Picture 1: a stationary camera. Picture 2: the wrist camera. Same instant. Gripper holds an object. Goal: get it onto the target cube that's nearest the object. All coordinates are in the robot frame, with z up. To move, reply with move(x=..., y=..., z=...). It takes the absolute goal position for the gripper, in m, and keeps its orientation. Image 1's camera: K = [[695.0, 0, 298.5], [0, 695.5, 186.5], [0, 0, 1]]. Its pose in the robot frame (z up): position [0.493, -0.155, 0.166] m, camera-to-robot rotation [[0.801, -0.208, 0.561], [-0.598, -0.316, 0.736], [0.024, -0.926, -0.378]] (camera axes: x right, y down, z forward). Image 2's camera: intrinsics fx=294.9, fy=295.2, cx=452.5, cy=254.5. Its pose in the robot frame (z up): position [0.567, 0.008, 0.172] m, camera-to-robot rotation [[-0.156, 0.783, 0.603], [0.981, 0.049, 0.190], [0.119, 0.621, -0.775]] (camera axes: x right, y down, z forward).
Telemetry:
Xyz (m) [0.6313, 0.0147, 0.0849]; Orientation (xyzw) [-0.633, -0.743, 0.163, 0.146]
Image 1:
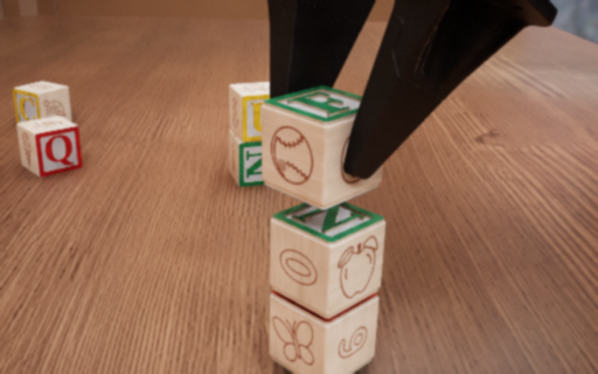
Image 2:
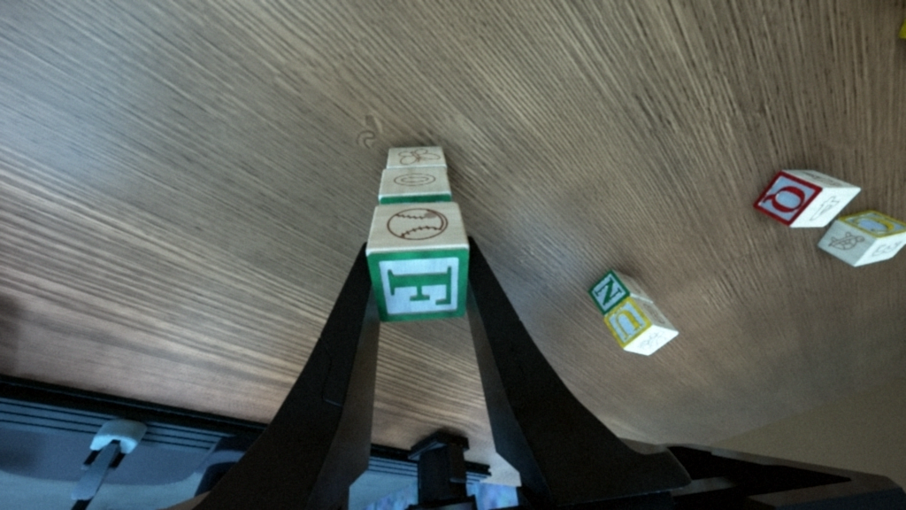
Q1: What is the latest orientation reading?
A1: [-0.633, -0.743, 0.163, 0.146]
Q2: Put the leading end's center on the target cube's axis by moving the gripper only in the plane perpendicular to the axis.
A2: move(x=0.6350, y=0.0147, z=0.0849)
